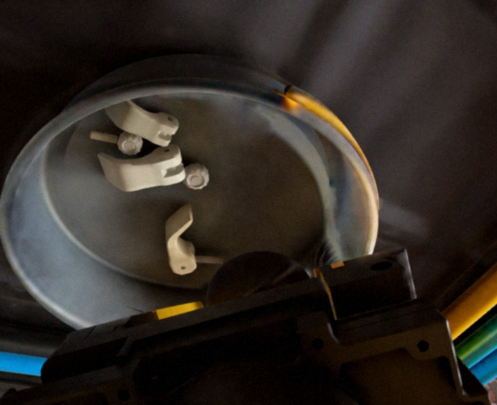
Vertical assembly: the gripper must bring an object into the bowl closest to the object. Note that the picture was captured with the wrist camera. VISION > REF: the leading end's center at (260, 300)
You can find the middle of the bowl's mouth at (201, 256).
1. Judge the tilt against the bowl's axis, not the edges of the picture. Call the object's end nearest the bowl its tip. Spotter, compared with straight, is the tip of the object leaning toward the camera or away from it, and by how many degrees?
Away from the camera, 20.4°
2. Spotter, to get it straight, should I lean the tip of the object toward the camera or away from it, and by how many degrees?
Toward the camera, 20.4°
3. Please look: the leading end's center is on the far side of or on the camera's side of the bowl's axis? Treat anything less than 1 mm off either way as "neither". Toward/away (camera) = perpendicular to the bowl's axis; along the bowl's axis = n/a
far side
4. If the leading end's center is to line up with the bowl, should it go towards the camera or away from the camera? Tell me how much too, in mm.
towards, 18 mm
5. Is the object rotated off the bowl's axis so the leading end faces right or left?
right
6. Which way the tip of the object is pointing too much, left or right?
It points too much to the right.
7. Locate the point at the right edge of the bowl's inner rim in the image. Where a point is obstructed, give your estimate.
(369, 244)
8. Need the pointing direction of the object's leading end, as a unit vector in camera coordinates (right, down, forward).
[-0.05, -0.31, 0.95]
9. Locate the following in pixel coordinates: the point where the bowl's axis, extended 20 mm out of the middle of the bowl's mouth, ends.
(200, 292)
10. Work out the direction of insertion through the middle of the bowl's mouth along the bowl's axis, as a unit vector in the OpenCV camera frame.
[-0.11, -0.62, 0.78]
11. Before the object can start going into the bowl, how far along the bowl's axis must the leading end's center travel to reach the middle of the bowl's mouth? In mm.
12 mm
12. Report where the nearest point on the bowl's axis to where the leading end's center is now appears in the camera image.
(200, 277)
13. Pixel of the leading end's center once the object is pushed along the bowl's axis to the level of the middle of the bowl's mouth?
(258, 279)
